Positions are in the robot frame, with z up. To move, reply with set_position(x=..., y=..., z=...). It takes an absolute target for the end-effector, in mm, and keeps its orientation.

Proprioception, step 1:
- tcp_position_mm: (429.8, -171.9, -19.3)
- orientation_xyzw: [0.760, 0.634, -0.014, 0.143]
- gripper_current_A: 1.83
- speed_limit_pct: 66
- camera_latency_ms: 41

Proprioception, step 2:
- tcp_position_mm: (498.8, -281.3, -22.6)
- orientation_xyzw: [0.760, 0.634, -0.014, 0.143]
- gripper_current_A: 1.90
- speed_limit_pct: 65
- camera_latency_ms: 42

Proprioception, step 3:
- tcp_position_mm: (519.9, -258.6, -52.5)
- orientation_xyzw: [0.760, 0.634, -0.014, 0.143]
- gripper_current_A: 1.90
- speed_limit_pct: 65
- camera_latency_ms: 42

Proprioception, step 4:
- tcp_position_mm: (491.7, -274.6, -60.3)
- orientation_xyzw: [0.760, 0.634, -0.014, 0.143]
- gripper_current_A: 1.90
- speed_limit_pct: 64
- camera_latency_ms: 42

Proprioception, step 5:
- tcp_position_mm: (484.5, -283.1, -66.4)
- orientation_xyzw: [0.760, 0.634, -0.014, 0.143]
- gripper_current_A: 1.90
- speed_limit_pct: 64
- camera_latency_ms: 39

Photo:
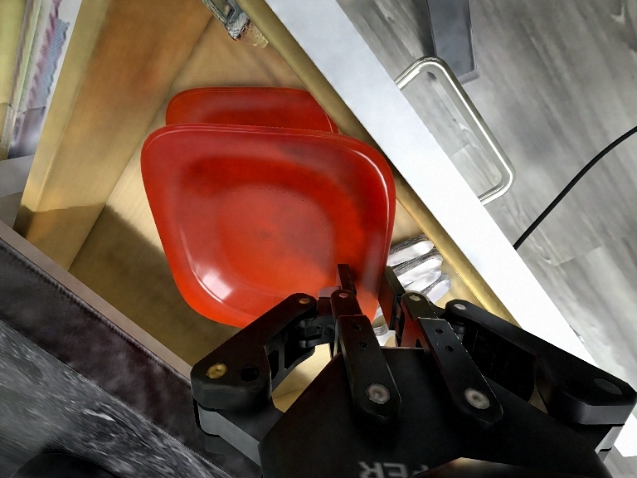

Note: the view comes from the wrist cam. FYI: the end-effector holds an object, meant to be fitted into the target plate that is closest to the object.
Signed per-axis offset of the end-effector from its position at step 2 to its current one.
(-14.3, -1.8, -43.8)
